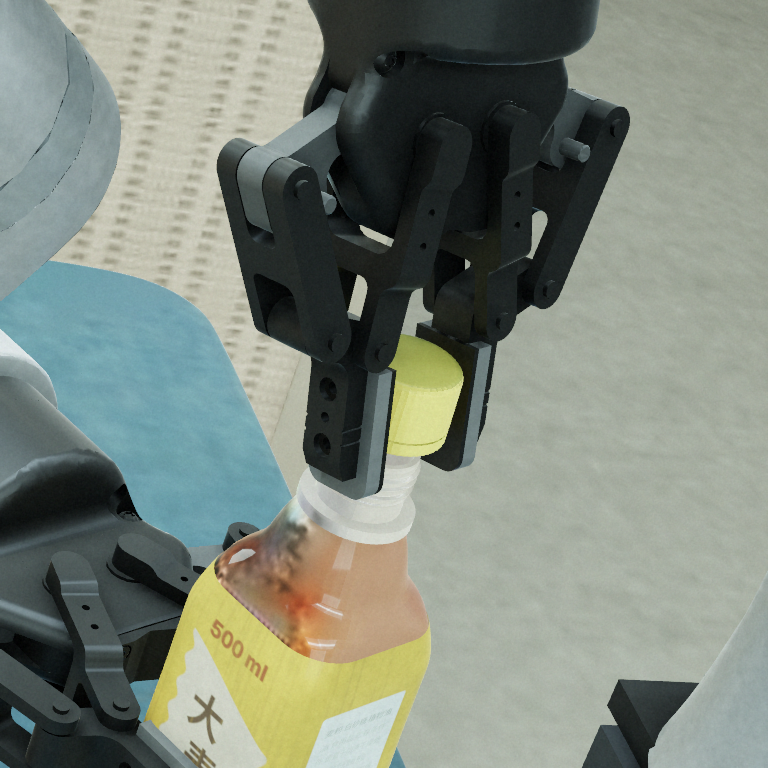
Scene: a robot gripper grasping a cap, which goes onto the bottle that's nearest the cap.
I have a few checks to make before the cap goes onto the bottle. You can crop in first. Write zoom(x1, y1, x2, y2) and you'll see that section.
zoom(270, 340, 450, 520)
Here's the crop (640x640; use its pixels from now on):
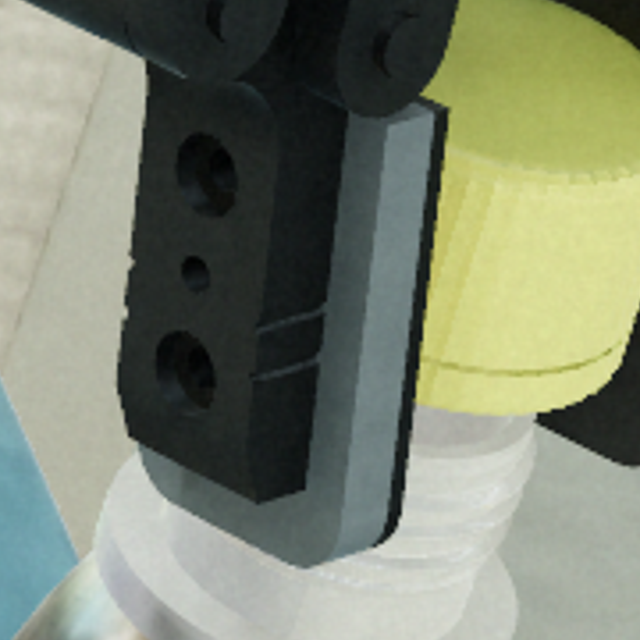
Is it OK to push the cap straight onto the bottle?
No. Tilt the cap's tail end 2 degrees to the right, pivoting on its lower end. Move the cap 2 mm to the left and 1 mm away from the viewer. Then guide it straight on.
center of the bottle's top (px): [384, 362]
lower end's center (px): [426, 305]
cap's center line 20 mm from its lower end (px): [495, 86]
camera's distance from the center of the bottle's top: 79.4 cm
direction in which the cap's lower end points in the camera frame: [-0.26, 0.83, 0.49]
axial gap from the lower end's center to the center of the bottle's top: 7 mm
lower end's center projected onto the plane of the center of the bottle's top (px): [400, 377]
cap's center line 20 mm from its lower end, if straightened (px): [505, 91]
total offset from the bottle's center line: 2 mm
